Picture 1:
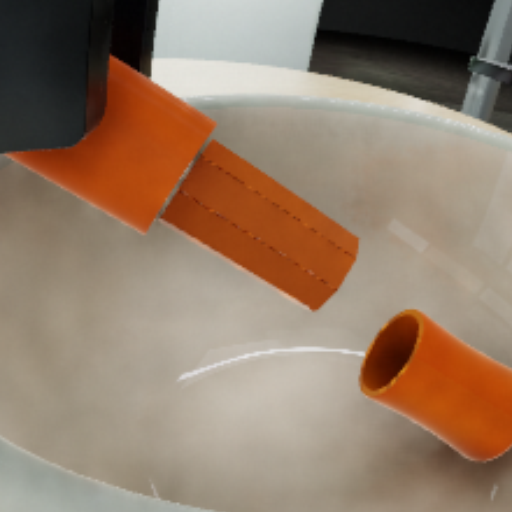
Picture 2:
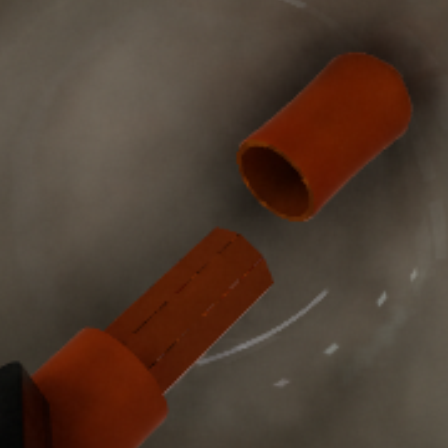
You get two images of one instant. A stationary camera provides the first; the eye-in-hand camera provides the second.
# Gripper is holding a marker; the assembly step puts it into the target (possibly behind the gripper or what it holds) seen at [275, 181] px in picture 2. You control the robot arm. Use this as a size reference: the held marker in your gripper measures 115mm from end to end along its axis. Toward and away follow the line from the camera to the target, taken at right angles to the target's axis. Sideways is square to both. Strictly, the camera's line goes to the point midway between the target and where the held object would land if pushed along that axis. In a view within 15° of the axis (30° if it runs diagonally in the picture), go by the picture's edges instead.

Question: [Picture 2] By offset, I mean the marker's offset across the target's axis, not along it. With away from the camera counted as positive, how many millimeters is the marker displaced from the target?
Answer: -5 mm
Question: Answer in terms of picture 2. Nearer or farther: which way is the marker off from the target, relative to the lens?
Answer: Nearer
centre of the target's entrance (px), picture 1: (389, 351)
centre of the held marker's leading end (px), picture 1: (331, 274)
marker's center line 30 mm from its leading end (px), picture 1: (162, 167)
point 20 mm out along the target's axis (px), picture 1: (294, 294)
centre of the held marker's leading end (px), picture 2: (240, 260)
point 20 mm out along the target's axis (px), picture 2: (197, 252)
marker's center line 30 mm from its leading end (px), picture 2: (108, 387)
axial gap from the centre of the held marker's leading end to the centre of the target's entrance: 18 mm
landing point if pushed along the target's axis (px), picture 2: (310, 194)
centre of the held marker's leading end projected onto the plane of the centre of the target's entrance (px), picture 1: (419, 331)
